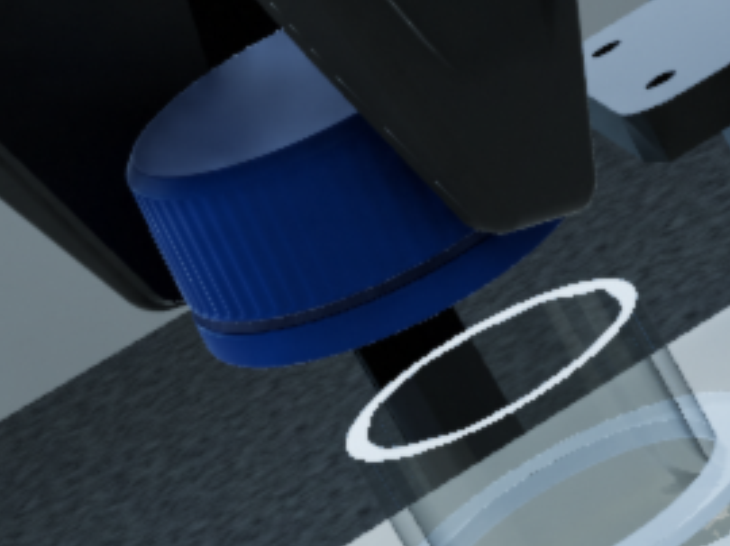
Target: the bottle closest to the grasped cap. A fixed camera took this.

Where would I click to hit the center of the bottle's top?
[490, 368]
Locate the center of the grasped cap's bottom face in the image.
[395, 256]
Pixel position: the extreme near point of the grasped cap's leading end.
[429, 319]
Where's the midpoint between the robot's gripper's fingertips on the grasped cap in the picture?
[372, 256]
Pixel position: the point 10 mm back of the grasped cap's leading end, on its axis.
[336, 138]
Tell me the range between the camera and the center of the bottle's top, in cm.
30.7 cm
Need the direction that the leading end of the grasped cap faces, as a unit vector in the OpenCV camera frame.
[0.44, 0.84, 0.33]
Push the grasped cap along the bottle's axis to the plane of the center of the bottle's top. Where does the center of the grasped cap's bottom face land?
[463, 374]
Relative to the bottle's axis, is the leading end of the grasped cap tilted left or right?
left
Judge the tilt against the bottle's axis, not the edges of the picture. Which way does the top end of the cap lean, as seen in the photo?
Right
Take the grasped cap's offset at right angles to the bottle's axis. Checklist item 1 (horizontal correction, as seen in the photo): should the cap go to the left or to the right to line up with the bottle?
Right
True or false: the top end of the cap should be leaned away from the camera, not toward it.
True
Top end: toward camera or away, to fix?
away
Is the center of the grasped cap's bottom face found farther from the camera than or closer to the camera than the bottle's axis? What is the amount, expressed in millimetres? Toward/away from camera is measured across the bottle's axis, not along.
2.2 mm farther
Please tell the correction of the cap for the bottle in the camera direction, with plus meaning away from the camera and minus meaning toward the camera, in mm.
-2.2 mm
